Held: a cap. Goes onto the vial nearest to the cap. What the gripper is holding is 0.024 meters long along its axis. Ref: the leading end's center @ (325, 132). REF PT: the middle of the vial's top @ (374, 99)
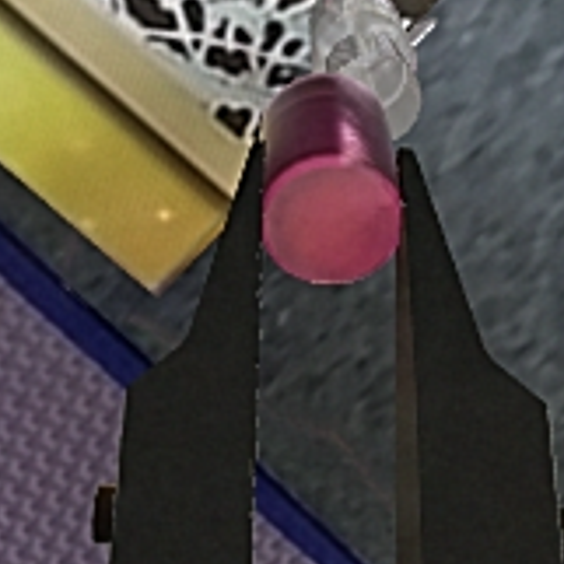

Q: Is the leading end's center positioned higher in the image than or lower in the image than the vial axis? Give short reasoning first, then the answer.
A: Leading end at (325, 132), vial at (374, 99)
Gap along the axis ≈ 6.2 mm
Pushed straight on, it lands at (323, 121)
Its miss has a component of 22.4 px toward the bottom of the picture
Scale that way ≈ 7.25 px/mm
Offset = 22.4 / 7.25 = 3.1 mm
Answer: Lower
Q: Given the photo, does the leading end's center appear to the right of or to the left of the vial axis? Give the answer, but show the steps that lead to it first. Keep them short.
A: Leading end at (325, 132), vial at (374, 99)
Gap along the axis ≈ 6.2 mm
Pushed straight on, it lands at (323, 121)
Its miss has a component of 50.3 px to the left
Scale that way ≈ 7.42 px/mm
Offset = 50.3 / 7.42 = 6.8 mm
Answer: Left
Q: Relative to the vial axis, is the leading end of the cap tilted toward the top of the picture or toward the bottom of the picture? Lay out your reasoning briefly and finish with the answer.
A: Leading end at (325, 132)
20 mm back along its center line: (330, 208)
If it were straight, that would be at (329, 171)
The difference has a component of 38.5 px toward the bottom of the picture
At about 8.43 px/mm, that's 38.5 / 8.43 = 4.6 mm
Its tail end leans asin(4.6 / 20) = 13° that way, so its leading end points toward the top of the picture
Answer: Up
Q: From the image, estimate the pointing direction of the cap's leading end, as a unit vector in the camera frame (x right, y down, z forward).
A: [0.02, -0.39, 0.92]
